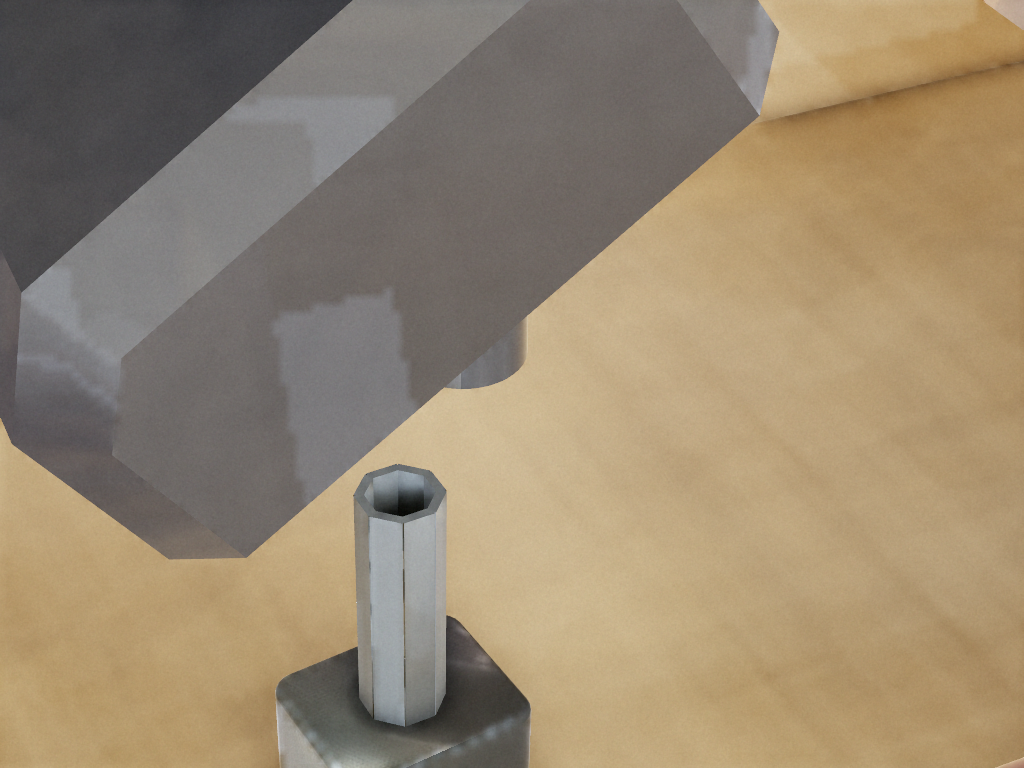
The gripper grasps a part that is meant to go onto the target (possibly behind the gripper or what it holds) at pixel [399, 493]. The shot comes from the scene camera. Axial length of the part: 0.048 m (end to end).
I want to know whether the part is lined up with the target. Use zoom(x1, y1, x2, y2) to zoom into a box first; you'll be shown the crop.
zoom(290, 230, 670, 610)
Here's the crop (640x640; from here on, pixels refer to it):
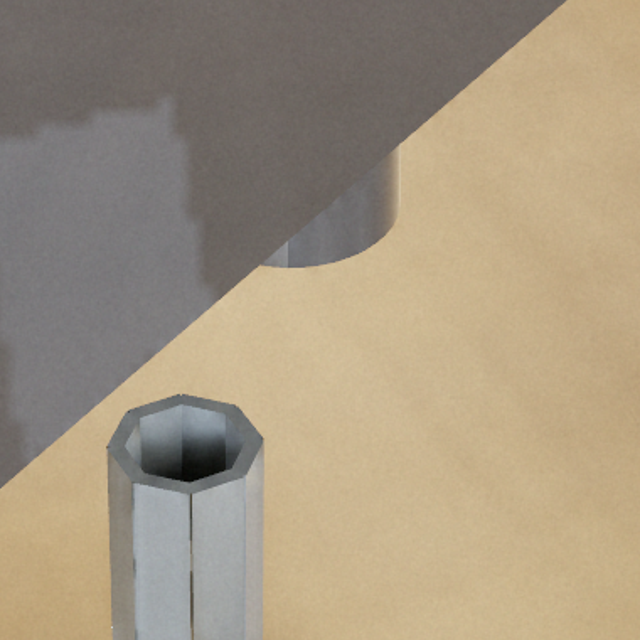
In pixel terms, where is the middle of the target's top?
(185, 443)
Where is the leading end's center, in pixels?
(291, 200)
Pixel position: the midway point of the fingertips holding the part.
(330, 25)
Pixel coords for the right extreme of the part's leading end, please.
(400, 199)
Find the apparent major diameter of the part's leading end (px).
218
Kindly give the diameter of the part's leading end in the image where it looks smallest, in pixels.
131
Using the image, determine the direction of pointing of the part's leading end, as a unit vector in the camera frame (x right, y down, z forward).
[-0.01, 0.79, 0.62]
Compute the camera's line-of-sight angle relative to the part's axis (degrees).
53
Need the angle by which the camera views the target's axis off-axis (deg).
50
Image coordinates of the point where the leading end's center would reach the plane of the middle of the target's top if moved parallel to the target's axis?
(289, 446)
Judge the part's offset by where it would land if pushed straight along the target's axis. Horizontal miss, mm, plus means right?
8.6 mm
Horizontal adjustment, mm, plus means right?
-8.6 mm
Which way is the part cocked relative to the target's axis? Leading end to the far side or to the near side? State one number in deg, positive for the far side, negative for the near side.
1
